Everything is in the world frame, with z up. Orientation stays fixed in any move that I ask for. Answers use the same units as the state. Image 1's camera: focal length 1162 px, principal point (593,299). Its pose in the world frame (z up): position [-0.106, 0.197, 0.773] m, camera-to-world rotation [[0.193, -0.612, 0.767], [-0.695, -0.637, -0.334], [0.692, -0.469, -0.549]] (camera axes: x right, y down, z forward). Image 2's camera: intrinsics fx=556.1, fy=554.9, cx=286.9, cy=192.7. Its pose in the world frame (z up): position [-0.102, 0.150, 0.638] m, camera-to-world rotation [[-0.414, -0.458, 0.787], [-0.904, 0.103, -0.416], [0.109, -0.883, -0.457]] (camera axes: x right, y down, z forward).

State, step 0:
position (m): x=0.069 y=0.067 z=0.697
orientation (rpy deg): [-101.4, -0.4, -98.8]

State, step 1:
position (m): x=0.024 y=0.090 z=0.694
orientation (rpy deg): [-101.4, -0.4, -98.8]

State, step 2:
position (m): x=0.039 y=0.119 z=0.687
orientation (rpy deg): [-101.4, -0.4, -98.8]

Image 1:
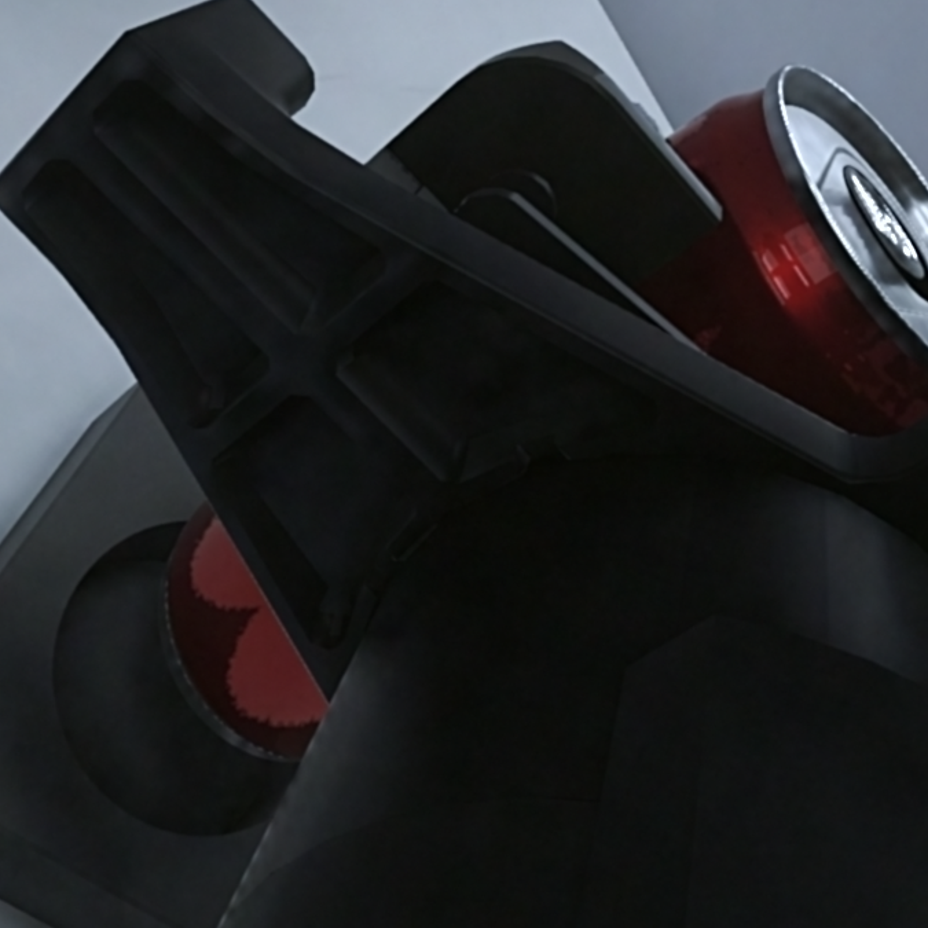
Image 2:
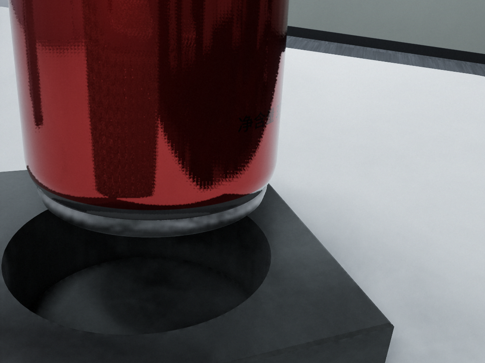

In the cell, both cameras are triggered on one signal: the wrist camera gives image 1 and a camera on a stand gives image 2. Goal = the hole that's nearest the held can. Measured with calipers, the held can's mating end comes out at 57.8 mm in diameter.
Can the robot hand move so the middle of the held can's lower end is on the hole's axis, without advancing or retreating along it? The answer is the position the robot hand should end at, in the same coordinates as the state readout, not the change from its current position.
x=0.030 y=0.124 z=0.687
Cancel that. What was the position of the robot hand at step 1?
x=0.024 y=0.090 z=0.694
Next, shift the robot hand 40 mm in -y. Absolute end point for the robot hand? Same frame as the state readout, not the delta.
x=0.039 y=0.079 z=0.687
